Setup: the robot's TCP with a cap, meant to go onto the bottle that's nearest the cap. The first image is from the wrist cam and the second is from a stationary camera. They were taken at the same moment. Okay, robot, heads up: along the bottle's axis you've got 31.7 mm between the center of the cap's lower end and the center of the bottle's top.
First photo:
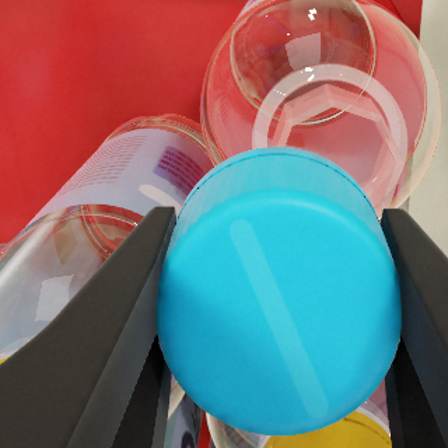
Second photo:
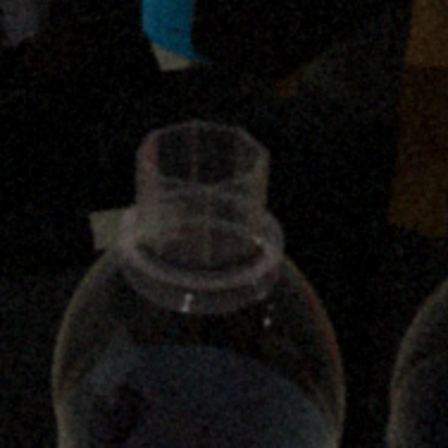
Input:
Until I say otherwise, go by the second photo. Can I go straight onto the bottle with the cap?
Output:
No. Move the cap 4.6 mm left and 10.4 mm to the far side. Then guide it straight on.
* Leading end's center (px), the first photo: [277, 252]
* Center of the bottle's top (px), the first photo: [336, 166]
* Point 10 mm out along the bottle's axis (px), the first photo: [341, 181]
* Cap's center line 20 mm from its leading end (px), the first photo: [279, 317]
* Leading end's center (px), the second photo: [234, 23]
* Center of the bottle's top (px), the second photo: [201, 153]
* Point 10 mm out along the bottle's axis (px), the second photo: [203, 106]
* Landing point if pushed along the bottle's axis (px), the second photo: [226, 185]
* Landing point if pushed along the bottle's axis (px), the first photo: [277, 187]
